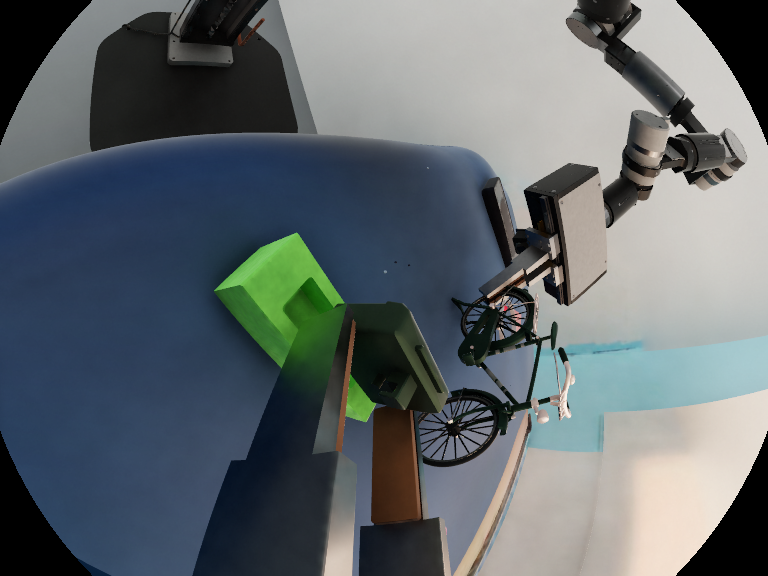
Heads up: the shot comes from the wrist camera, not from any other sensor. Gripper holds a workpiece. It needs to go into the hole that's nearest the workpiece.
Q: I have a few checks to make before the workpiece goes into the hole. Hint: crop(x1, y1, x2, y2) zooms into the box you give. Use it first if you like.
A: crop(170, 160, 450, 440)
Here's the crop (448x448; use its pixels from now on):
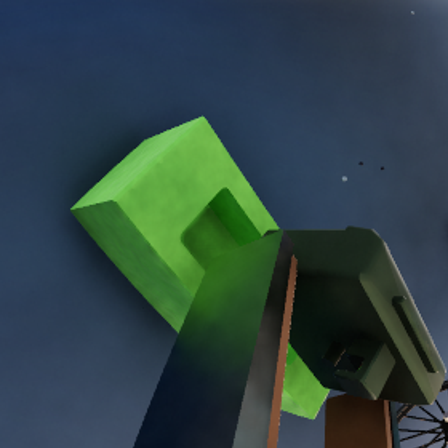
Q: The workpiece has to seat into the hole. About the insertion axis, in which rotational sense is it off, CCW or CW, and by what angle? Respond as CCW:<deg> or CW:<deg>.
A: CW:3
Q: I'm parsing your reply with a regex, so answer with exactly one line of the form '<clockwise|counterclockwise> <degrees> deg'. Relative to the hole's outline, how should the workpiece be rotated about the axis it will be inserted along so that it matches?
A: counterclockwise 3 deg
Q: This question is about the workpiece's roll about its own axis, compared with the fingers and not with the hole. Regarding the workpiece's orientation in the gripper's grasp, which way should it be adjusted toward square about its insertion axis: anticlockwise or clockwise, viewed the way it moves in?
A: Anticlockwise
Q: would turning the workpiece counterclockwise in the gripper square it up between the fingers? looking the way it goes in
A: yes
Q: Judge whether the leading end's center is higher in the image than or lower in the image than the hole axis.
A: lower
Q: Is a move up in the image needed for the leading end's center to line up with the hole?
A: yes
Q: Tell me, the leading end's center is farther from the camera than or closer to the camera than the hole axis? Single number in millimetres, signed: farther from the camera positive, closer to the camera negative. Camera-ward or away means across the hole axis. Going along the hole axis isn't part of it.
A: 5.1
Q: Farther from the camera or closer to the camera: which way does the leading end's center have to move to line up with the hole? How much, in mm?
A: closer, 5.1 mm
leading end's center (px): [297, 315]
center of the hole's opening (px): [258, 283]
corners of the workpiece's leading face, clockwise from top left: [268, 227], [347, 349], [323, 389], [231, 268]
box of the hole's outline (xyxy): [177, 184, 321, 367]
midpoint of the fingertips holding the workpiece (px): [313, 340]
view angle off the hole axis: 41 degrees
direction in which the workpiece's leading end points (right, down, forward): [-0.79, 0.08, 0.61]
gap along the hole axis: 8.8 mm
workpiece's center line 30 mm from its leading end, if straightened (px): [409, 326]
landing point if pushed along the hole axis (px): [271, 312]
